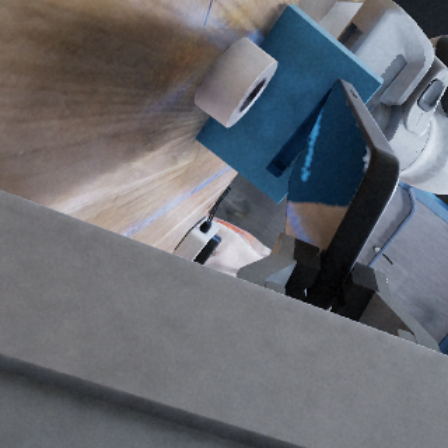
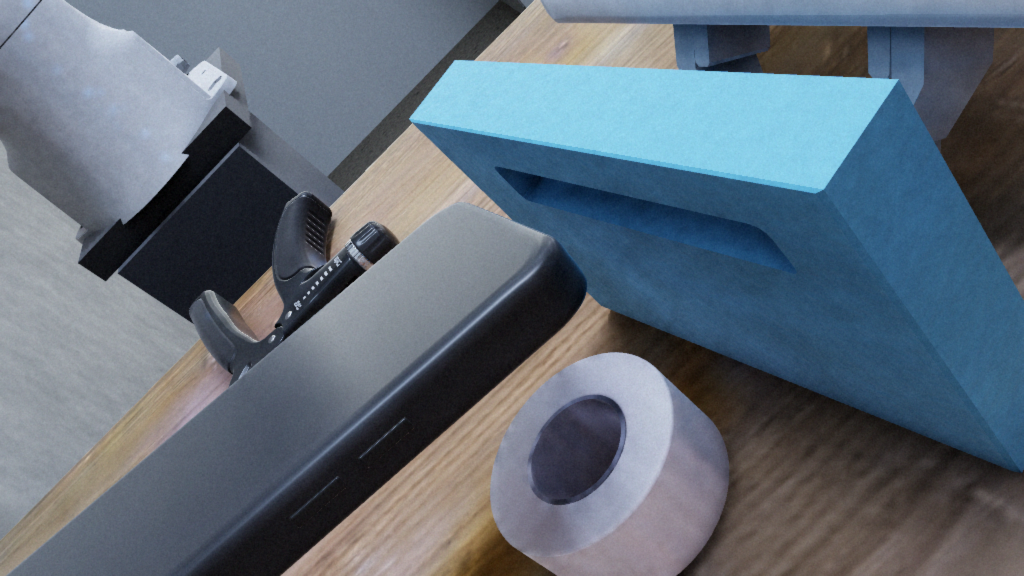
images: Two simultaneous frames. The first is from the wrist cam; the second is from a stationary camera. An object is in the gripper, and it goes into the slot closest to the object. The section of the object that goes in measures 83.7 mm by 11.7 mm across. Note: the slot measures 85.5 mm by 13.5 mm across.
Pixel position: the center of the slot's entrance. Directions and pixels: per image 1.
(303, 135)
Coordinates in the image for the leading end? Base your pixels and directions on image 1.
(318, 132)
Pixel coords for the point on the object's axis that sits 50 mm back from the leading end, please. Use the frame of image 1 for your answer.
(321, 155)
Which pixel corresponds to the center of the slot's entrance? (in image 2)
(618, 210)
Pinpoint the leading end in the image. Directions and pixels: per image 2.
(518, 232)
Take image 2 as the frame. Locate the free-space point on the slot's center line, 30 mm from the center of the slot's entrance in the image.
(532, 330)
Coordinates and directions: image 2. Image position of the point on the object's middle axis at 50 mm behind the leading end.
(332, 391)
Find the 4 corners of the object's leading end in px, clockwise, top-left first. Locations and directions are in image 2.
(461, 196), (560, 234), (597, 283), (489, 231)
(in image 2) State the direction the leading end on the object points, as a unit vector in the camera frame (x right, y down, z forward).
[0.75, -0.65, 0.10]
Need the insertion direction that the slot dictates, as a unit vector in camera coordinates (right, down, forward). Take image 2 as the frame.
[0.58, -0.80, 0.15]
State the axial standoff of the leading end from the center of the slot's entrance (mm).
14.0 mm
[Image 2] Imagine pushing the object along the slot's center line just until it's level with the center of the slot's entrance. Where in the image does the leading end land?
(556, 180)
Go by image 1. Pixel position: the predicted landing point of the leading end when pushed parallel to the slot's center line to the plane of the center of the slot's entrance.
(322, 126)
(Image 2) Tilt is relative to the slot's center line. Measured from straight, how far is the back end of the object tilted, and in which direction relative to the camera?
3°, away from the camera
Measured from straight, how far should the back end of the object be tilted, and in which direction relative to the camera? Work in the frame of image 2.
3°, toward the camera
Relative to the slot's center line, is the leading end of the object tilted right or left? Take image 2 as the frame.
right
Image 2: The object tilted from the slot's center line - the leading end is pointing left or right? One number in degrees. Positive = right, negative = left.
13
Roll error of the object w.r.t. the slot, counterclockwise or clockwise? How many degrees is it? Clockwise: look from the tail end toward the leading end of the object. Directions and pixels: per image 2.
counterclockwise, 13°
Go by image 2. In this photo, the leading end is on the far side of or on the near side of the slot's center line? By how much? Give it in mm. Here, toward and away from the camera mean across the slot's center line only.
far side, 8.8 mm
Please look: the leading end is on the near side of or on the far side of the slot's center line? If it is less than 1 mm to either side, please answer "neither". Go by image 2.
far side
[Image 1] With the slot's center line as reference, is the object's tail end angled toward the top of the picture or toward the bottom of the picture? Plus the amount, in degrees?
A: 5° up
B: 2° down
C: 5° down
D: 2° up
D
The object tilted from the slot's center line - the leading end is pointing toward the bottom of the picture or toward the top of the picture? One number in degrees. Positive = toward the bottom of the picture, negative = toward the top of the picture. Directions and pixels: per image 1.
2
